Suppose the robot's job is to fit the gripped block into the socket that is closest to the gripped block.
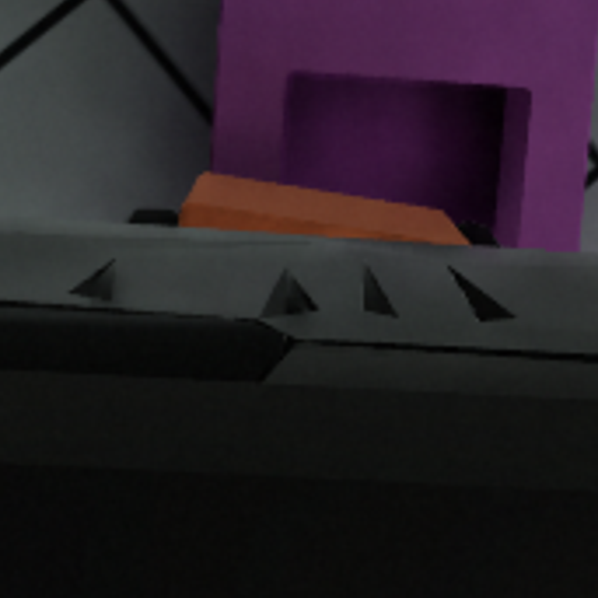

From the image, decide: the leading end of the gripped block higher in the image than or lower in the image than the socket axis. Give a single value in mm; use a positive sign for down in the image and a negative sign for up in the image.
13.6
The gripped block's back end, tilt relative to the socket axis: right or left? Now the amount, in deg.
Left, 1.3 degrees
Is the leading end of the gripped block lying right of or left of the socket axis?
Left
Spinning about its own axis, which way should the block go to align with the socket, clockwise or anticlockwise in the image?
It should go anticlockwise.
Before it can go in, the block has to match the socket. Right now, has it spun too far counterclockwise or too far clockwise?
clockwise
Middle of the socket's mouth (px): (401, 198)
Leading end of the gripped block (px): (303, 309)
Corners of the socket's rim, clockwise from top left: (286, 70), (532, 87), (511, 323), (269, 309)
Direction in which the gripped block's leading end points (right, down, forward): [-0.07, -0.09, 0.99]
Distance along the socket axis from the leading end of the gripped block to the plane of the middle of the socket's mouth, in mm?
Unclear from nearly end-on: about 0 to 14 mm. A look from the side would settle it.
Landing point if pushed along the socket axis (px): (301, 292)
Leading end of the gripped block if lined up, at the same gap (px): (409, 210)
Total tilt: 1.8 degrees
